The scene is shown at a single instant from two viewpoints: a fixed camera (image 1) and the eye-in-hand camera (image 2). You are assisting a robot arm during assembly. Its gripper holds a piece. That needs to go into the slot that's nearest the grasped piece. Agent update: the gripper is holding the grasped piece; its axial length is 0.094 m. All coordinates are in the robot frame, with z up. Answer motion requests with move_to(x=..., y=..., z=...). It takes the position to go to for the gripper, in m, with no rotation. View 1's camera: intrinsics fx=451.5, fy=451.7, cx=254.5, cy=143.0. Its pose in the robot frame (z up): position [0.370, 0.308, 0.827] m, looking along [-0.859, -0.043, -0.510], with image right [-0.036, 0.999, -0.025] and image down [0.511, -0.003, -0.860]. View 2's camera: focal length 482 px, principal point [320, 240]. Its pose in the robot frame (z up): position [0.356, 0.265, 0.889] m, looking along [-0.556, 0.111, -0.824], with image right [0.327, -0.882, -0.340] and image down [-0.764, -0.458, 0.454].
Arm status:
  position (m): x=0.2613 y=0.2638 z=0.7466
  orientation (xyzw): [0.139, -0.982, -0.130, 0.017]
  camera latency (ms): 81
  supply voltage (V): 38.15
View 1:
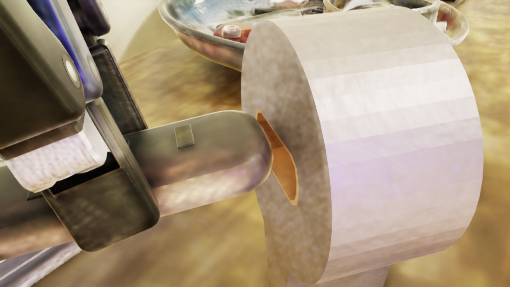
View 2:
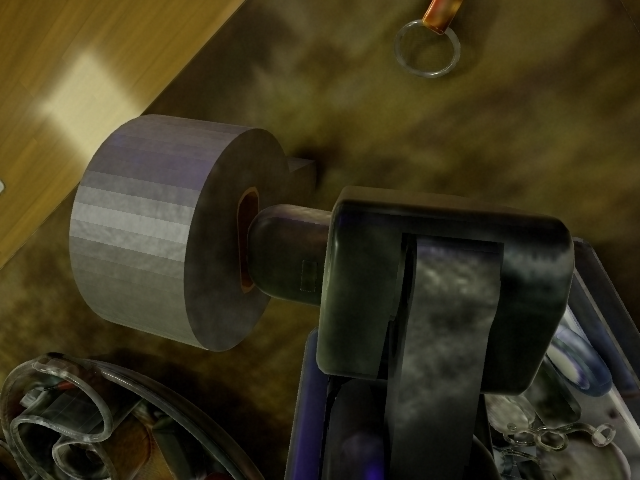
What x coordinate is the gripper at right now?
0.2613 m
